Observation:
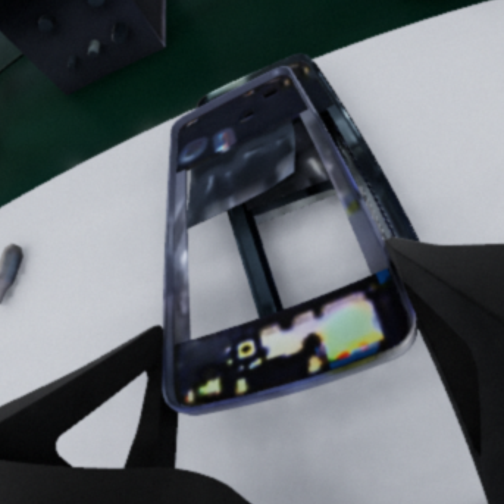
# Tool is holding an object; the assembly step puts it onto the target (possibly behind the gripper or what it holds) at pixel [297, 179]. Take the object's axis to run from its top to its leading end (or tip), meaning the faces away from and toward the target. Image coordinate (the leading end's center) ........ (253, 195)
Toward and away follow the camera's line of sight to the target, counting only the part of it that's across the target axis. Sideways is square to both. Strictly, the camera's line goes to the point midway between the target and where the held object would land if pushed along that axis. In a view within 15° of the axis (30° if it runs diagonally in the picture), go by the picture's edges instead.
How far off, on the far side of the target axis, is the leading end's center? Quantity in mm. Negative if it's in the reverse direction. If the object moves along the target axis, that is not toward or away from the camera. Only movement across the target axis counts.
-13
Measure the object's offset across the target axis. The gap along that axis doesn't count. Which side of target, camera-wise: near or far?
Near.
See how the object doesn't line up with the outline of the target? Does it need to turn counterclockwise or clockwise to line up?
counterclockwise
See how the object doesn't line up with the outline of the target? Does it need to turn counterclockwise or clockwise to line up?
counterclockwise
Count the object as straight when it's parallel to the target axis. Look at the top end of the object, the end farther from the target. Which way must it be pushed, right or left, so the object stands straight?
Right
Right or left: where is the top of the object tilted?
left
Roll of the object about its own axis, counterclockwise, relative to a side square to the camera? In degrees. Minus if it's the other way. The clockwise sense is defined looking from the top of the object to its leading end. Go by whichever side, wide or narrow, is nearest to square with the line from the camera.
-15
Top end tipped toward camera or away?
away
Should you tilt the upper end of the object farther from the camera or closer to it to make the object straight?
closer
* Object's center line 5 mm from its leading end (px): (247, 187)
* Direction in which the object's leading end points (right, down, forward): [0.47, 0.63, 0.62]
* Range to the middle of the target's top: 18.2 cm
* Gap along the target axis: 28 mm
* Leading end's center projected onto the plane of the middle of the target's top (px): (270, 220)
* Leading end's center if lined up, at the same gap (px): (284, 148)
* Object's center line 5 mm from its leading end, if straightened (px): (249, 189)
